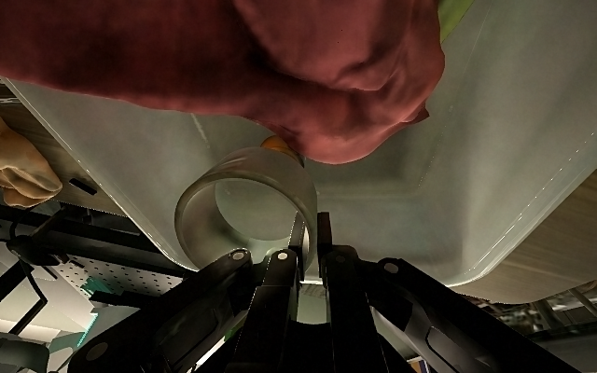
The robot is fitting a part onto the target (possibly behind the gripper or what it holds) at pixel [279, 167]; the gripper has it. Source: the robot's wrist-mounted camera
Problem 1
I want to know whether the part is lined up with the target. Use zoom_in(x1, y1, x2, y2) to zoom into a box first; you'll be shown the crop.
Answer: zoom_in(160, 120, 340, 300)
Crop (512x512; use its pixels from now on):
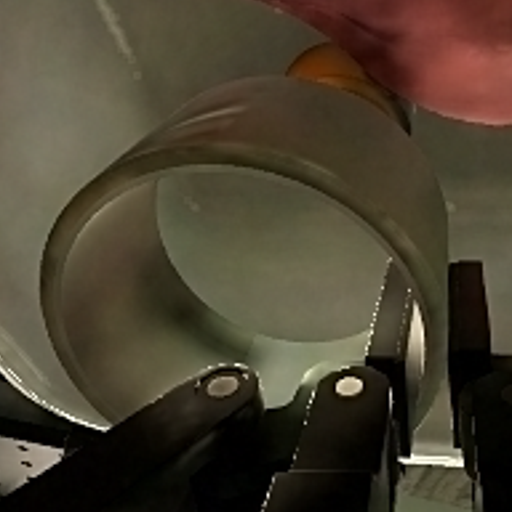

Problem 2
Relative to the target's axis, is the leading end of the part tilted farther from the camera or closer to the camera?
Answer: farther

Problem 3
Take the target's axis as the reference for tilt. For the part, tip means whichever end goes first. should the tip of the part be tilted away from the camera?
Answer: no

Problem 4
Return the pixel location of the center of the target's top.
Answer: (339, 134)

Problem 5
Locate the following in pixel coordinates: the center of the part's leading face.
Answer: (292, 231)

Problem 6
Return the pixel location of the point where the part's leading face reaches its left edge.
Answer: (134, 182)

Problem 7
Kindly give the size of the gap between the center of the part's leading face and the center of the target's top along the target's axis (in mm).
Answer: 47

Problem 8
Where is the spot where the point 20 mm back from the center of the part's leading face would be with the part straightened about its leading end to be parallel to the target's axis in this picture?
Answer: (274, 288)

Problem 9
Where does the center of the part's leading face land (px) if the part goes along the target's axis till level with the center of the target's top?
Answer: (323, 130)
